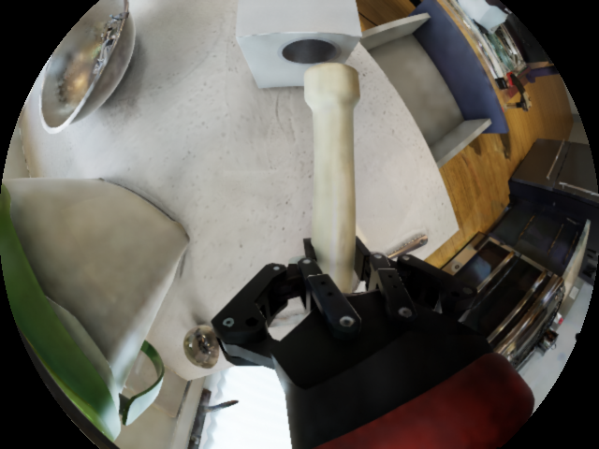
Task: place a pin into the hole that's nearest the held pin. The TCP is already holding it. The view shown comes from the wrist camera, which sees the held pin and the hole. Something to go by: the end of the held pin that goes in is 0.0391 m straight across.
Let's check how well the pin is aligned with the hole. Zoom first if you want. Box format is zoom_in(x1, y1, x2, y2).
zoom_in(220, 20, 500, 300)
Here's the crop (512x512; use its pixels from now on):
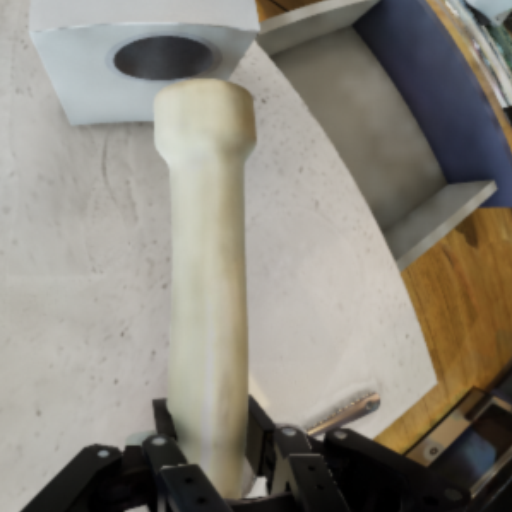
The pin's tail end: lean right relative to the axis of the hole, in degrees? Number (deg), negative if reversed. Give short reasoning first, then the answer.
Leading end at (203, 96)
50 mm back along its center line: (208, 215)
If it were straight, that would be at (210, 215)
The difference has a component of 1.4 px left
At about 2.63 px/mm, that's 1.4 / 2.63 = 0.5 mm
Its tail end leans asin(0.5 / 50) = 1° that way, so its leading end points right
So: -1
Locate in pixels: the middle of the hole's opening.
(163, 60)
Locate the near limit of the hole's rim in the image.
(159, 36)
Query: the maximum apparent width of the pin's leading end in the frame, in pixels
97 px
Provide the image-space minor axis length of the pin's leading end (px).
37 px
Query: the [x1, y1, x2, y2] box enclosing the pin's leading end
[154, 76, 251, 113]
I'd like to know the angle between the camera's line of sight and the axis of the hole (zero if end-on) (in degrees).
60°
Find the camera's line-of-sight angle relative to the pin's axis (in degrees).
66°
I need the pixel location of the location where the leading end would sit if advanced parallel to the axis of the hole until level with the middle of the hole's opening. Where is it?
(200, 60)
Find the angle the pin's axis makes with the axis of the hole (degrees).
1°
